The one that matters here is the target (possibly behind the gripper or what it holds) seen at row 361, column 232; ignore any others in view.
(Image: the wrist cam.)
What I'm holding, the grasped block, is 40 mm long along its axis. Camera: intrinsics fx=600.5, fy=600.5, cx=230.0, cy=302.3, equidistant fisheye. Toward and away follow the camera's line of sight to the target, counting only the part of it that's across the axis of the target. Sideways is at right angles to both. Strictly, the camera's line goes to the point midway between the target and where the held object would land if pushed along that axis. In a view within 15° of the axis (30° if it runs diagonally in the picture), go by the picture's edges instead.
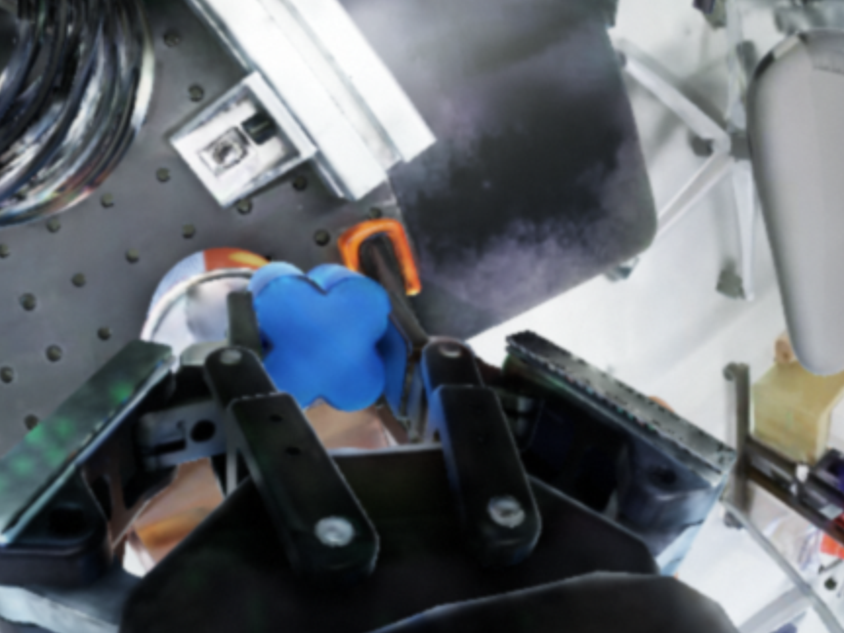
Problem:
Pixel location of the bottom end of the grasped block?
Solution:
[302, 319]
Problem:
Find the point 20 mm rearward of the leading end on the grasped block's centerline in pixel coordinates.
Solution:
[311, 330]
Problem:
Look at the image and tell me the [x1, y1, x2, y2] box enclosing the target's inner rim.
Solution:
[147, 278, 315, 437]
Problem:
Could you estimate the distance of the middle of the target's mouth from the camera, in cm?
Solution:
20.5 cm
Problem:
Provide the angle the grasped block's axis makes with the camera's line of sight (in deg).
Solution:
13
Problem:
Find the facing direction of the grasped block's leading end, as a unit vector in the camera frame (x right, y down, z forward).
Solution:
[-0.01, -0.15, 0.99]
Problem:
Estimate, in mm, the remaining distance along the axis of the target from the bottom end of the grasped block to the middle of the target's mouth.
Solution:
7.5 mm
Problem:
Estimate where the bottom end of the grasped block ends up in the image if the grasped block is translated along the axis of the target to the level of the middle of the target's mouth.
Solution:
[298, 313]
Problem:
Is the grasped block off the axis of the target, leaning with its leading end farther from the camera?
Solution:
yes
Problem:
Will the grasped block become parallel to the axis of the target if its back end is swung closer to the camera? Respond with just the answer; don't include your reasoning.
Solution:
no
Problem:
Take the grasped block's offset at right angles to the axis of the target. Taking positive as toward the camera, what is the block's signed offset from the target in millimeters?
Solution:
+5.5 mm
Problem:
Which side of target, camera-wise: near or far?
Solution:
Near.
